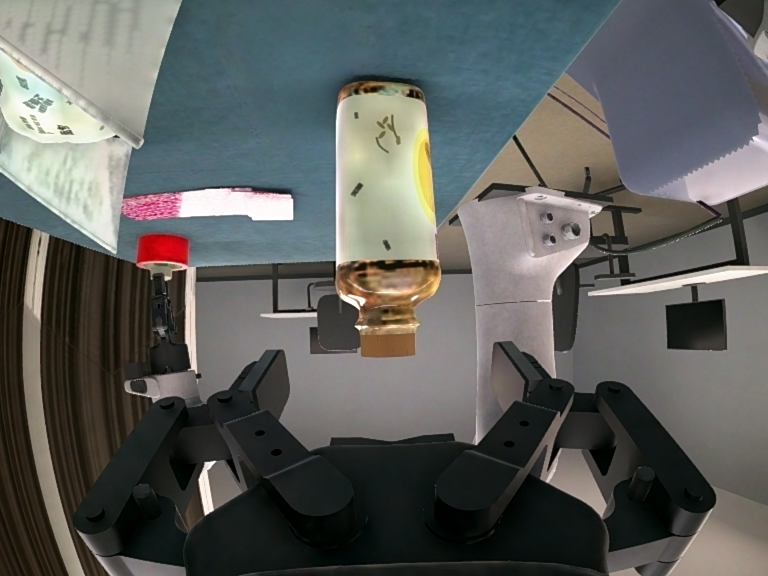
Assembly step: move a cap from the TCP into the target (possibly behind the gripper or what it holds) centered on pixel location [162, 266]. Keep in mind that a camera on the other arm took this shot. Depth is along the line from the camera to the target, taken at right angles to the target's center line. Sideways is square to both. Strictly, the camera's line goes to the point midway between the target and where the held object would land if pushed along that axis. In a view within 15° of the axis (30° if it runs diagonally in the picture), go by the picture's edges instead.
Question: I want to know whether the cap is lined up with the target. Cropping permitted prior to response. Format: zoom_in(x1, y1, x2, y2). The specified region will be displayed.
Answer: zoom_in(120, 210, 220, 310)
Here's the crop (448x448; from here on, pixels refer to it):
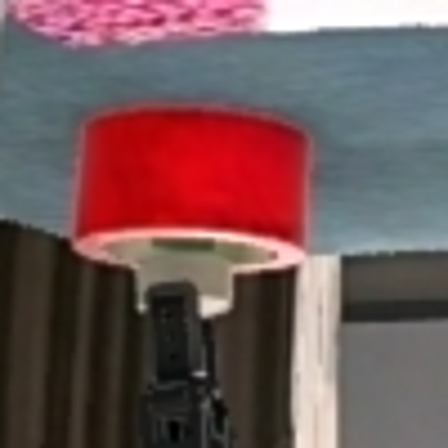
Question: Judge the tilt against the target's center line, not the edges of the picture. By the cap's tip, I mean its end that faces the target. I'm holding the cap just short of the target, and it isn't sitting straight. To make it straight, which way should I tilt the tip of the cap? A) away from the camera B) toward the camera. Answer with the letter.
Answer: B
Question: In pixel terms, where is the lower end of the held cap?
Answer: (183, 264)
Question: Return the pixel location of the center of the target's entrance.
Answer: (189, 252)
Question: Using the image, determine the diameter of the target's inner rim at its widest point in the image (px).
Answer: 177 px
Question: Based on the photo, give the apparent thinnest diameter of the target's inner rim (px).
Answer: 30 px
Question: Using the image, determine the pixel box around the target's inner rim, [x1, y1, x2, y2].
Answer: [101, 236, 277, 267]
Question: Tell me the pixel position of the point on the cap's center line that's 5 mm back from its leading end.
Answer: (184, 276)
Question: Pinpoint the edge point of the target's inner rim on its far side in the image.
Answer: (188, 267)
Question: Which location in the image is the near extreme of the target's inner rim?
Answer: (190, 236)
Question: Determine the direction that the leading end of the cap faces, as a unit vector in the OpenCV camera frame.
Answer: [-0.16, -0.98, 0.13]
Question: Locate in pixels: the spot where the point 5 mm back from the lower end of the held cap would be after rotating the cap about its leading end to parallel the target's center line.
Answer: (183, 277)
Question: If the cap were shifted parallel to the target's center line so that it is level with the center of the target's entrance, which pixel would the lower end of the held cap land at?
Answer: (184, 253)
